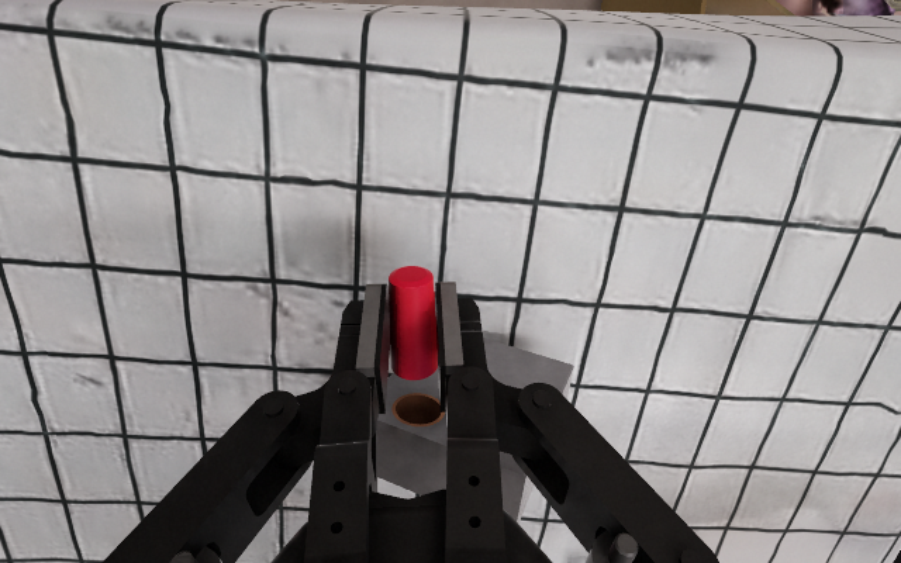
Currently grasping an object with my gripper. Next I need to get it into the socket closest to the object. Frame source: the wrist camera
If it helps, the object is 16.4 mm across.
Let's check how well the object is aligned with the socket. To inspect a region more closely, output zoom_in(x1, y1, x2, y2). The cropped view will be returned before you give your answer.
zoom_in(310, 180, 580, 450)
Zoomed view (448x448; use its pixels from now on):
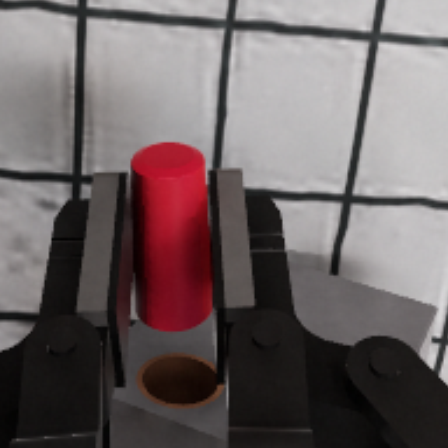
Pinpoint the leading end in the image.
(174, 307)
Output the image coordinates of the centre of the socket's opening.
(180, 379)
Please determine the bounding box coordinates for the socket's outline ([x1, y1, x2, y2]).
[142, 356, 218, 404]
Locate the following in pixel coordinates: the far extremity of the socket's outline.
(182, 356)
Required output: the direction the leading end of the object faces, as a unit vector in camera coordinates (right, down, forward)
[0.00, 0.86, 0.52]
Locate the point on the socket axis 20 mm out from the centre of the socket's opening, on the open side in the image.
(186, 305)
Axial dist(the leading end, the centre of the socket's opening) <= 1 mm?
No
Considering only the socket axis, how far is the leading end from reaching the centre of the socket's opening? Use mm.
23.0 mm
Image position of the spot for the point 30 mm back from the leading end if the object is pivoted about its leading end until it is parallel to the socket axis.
(184, 178)
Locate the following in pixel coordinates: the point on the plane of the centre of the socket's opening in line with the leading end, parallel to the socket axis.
(167, 395)
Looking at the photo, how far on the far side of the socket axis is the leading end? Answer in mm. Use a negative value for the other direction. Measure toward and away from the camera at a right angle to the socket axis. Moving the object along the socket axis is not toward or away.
-5.6
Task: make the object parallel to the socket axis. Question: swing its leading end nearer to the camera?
Yes
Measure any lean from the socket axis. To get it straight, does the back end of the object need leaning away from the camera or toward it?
Away from the camera
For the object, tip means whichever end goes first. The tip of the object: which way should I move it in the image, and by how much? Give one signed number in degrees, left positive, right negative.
5°
